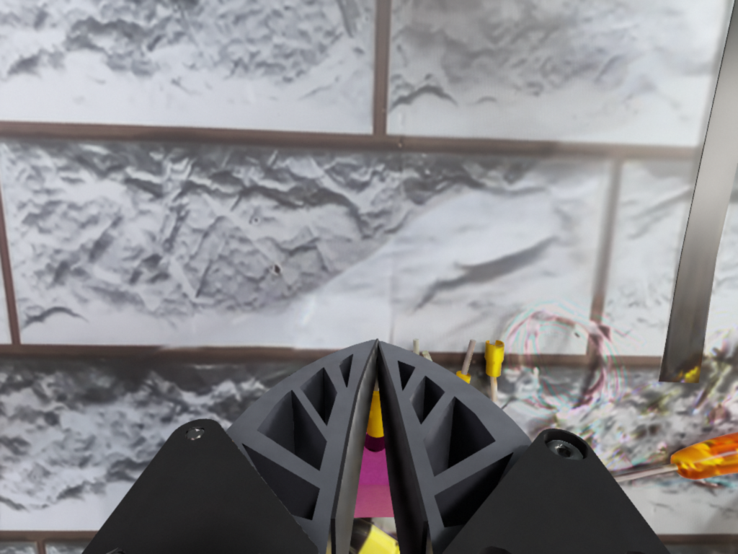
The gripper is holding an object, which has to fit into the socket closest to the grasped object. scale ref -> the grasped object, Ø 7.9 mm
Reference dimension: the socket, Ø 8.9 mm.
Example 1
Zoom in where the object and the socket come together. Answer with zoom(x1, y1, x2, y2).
zoom(310, 360, 430, 480)
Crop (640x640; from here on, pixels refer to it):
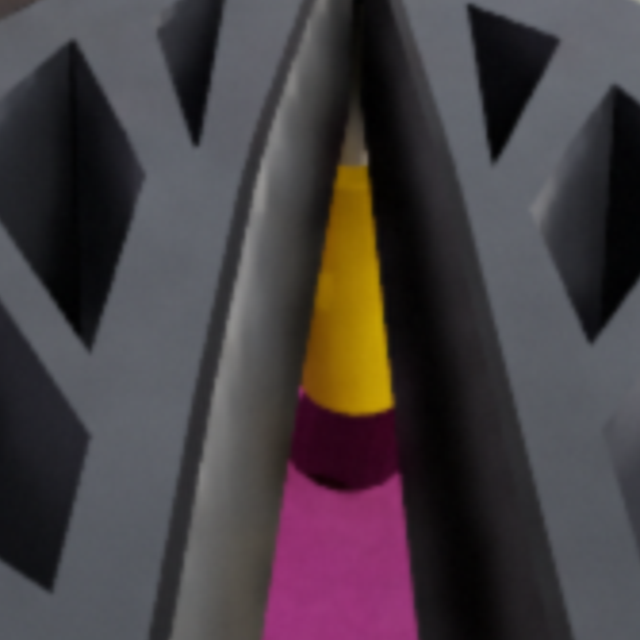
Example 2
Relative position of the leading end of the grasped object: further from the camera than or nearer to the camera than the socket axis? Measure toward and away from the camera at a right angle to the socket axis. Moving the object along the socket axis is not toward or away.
further
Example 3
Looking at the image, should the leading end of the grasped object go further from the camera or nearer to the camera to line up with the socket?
nearer
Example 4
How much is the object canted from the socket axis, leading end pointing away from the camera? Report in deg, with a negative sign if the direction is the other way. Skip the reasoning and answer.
-19
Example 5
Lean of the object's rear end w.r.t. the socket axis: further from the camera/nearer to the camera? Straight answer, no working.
further
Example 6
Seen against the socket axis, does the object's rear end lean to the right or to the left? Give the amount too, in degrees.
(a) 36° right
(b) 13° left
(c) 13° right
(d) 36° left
b
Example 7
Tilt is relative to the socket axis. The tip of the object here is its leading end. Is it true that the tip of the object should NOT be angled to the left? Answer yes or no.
no
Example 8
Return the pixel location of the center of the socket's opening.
(345, 420)
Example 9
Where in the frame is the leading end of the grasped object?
(357, 371)
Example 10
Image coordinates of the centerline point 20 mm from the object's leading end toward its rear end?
(351, 94)
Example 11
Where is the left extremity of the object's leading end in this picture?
(295, 363)
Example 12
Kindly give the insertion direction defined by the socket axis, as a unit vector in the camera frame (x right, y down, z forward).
[-0.12, 0.77, 0.63]
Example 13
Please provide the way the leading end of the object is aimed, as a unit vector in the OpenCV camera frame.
[0.03, 0.95, 0.31]
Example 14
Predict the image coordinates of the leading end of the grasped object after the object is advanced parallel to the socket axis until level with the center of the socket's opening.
(352, 393)
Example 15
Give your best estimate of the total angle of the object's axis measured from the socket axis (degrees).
23°
